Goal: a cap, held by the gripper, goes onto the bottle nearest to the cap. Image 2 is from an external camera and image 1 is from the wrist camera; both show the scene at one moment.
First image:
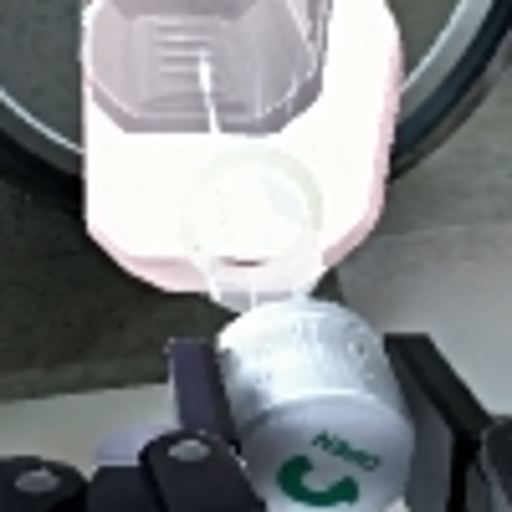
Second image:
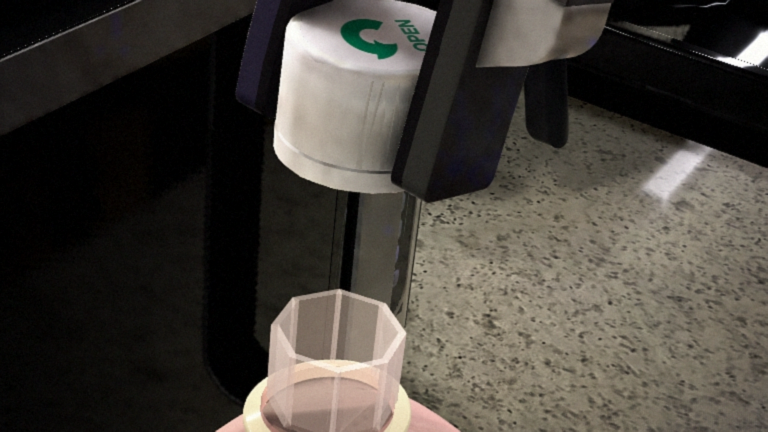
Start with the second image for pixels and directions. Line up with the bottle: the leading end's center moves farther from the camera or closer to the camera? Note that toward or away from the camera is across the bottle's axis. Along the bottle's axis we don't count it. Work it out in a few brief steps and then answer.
The second image: leading end at [365, 149], bottle at [339, 329]
The first image: leading end at [290, 374], bottle at [263, 267]
Let g be the gap along the axis, d the offset away from the second image's camera, and s the offset to the right in the second image
s ≈ 1.3 mm
In the second image it looks 31.3 mm out along the axis: 0.79 g + 0.61 d = 31.3
In the first image it looks 18.6 mm out along the axis: 0.53 g - 0.77 d - 0.34 s = 18.6
Solving: g = 38.3 mm, d = 1.7 mm
=> closer
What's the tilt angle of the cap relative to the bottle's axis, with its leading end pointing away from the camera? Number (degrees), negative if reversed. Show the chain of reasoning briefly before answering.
Leading end at [365, 149]
20 mm back along its center line: [376, 47]
If it were straight, that would be at [376, 45]
The difference has a component of 1.2 px closer to the camera
At about 2.63 px/mm, that's 1.2 / 2.63 = 0.5 mm
Its back end leans asin(0.5 / 20) = 1° that way, so its leading end points farther from the camera
=> 1
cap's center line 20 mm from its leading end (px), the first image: [311, 455]
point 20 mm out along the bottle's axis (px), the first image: [276, 323]
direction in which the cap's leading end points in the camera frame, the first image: [-0.05, -0.56, 0.83]
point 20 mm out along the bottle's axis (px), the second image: [348, 241]
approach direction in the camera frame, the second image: [-0.10, 0.84, 0.54]
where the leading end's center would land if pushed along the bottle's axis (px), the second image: [346, 324]
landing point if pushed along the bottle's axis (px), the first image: [264, 258]
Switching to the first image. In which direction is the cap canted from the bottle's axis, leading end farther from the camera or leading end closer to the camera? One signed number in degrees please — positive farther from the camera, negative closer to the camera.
-1
